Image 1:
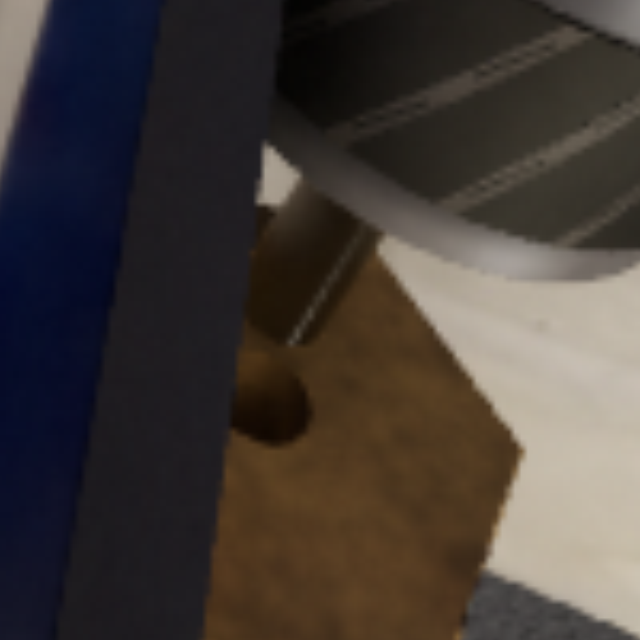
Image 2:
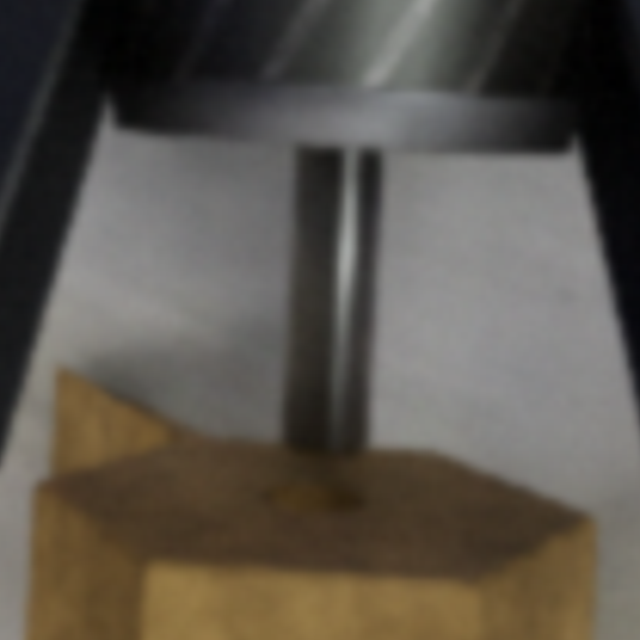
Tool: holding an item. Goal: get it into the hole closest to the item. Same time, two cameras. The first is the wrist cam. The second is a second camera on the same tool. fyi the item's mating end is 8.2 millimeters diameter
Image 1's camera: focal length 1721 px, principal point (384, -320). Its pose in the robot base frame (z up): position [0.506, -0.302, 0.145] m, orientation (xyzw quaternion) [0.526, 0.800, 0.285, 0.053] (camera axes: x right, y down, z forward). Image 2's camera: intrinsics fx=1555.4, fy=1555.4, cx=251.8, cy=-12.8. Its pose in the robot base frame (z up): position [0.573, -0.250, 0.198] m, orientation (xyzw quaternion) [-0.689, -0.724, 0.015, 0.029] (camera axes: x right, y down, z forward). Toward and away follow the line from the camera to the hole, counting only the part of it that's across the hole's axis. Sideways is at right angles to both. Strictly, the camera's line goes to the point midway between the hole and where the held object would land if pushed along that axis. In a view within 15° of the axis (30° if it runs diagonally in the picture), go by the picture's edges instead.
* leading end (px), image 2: (324, 448)
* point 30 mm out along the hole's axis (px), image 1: (430, 128)
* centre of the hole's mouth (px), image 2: (313, 498)
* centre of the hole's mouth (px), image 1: (260, 396)

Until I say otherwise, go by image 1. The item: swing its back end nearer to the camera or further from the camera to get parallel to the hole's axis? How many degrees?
0.1 deg nearer

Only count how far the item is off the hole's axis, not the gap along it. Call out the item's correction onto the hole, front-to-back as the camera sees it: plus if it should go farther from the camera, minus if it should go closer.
-5.9 mm

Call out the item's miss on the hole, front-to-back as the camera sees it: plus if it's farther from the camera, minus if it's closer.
+5.9 mm
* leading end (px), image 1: (277, 309)
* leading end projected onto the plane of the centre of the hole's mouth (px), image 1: (262, 332)
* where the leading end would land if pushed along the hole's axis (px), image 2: (323, 480)
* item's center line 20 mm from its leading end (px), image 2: (335, 230)
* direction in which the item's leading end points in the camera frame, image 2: [-0.05, 1.00, -0.06]

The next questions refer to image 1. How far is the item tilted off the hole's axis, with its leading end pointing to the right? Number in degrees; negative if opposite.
-0.2
